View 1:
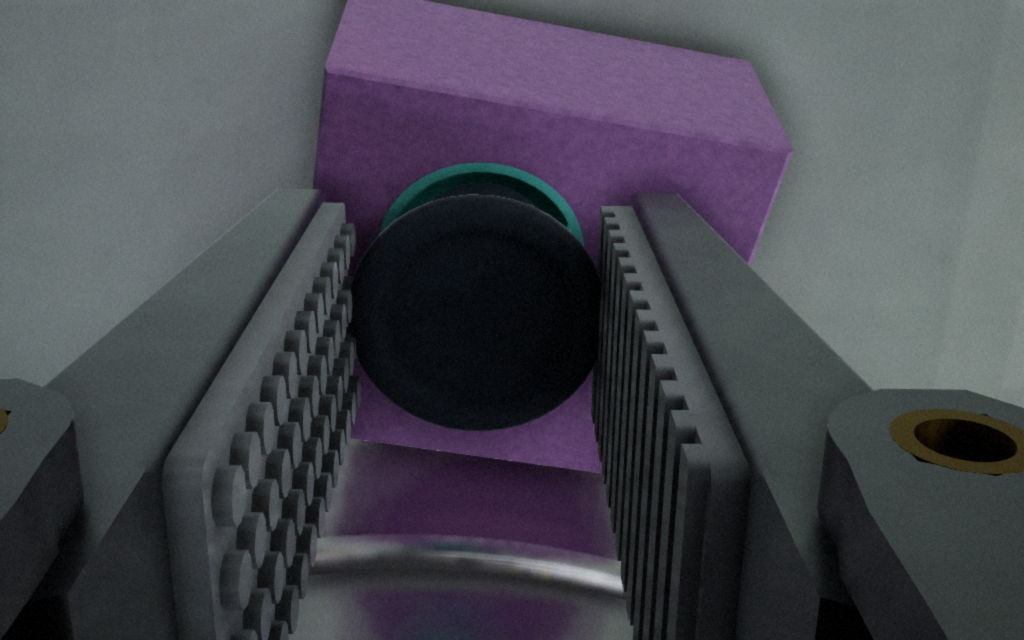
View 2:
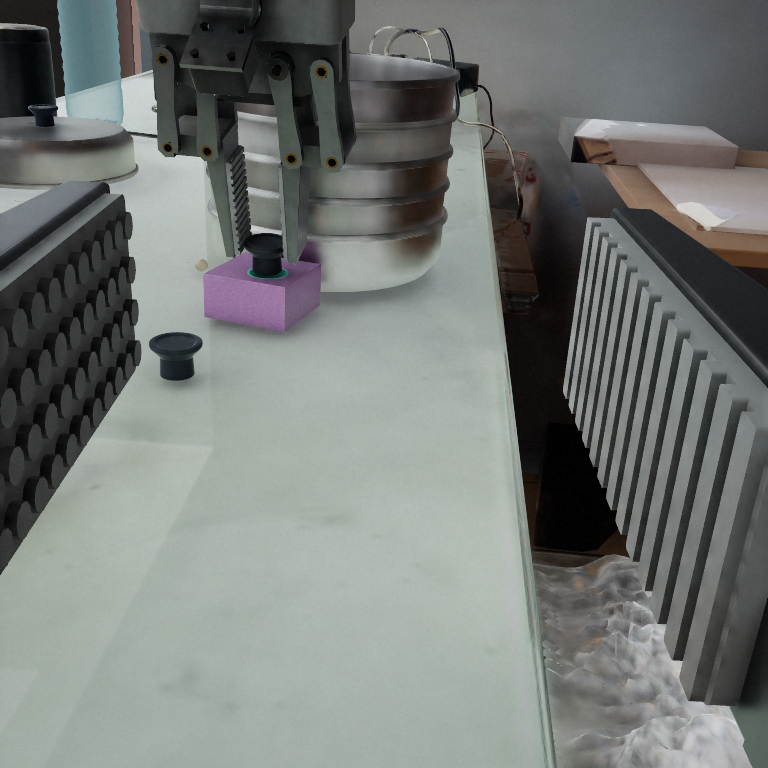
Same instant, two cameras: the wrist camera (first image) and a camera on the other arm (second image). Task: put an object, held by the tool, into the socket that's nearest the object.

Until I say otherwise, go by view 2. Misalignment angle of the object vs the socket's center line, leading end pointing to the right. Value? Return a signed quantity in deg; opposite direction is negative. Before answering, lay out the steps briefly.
Leading end at [267, 270]
10 mm back along its center line: [266, 253]
If it were straight, that would be at [267, 252]
The difference has a component of 0.5 px to the left
At about 1.85 px/mm, that's 0.5 / 1.85 = 0.3 mm
Its back end leans asin(0.3 / 10) = 2° that way, so its leading end points to the right
Final answer: 2
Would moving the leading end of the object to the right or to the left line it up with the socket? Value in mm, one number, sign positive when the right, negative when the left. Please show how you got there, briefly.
Leading end at [267, 270], socket at [268, 272]
Gap along the axis ≈ 2.0 mm
Pushed straight in, it lands at [267, 273]
Its miss has a component of 0.9 px to the left
Scale that way ≈ 1.83 px/mm
Offset = 0.9 / 1.83 = 0.5 mm
Final answer: 0.5
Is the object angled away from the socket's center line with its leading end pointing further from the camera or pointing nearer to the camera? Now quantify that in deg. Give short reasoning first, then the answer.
If it were straight, the object would be seen about 72° from end-on
It's seen about 65° from end-on
Its back end leans 72 - 65 = 7° nearer to the camera, so its leading end points further from the camera
Final answer: 7 deg further
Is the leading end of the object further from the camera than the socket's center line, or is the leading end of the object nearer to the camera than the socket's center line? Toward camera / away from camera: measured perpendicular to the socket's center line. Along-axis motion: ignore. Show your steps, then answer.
View 2: leading end at [267, 270], socket at [268, 272]
View 1: leading end at [481, 252], socket at [481, 255]
Let g be the gap along the axis, d the offset away from view 2's camera, and s the offset to the right in view 2
s ≈ -0.5 mm
In view 2 it looks 1.4 mm out along the axis: 0.95 g + 0.3 d = 1.4
In view 1 it looks -0.4 mm out along the axis: 0.52 g + 0.81 d + 0.26 s = -0.4
Solving: g = 2.0 mm, d = -1.6 mm
Final answer: Nearer
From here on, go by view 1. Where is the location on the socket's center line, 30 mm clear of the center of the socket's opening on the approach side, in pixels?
[476, 432]
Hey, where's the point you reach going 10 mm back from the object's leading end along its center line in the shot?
[478, 292]
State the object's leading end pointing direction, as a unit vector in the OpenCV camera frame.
[0.00, -0.45, 0.89]
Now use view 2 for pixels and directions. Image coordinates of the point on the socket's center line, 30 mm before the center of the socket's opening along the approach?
[268, 219]
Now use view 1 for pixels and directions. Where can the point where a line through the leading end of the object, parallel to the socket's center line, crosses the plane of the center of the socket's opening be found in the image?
[481, 243]
